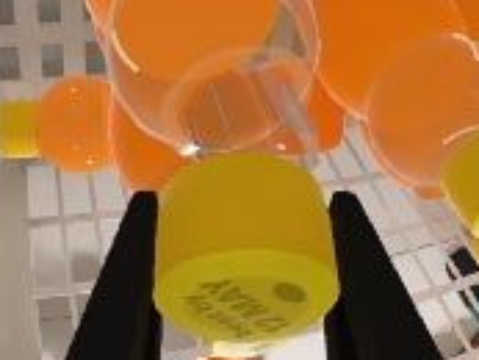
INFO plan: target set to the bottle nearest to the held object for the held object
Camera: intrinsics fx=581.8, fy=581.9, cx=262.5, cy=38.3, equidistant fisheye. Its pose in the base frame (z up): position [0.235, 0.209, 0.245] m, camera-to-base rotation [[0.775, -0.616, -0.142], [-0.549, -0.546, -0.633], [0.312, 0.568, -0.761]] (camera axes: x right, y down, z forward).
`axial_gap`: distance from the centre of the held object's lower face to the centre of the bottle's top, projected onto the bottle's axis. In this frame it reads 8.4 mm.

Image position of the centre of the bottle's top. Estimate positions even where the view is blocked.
(263, 166)
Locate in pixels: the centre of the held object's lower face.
(241, 208)
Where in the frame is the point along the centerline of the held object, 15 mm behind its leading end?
(246, 285)
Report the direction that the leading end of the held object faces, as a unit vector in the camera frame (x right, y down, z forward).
[-0.07, -0.58, 0.82]
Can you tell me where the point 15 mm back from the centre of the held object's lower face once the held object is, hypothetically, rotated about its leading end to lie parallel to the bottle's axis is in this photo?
(270, 282)
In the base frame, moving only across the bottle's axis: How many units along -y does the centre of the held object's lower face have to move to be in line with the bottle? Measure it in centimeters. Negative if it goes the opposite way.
0.4
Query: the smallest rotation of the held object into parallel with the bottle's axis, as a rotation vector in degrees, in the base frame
[10, 11, 0]
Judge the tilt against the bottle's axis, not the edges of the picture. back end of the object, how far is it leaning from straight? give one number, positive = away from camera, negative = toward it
-5°
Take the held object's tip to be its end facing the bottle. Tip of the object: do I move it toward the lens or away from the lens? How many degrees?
Toward the lens, 5°
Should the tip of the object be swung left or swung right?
It should be swung left.
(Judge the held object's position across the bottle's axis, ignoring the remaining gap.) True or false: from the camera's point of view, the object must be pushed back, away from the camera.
True
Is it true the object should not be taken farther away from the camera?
No
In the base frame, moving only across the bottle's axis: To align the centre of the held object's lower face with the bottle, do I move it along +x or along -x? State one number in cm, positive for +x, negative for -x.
0.5
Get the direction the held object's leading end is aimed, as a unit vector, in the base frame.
[0.19, -0.16, -0.97]
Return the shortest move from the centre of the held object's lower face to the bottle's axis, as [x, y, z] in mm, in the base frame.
[4.9, -4.4, 0.0]
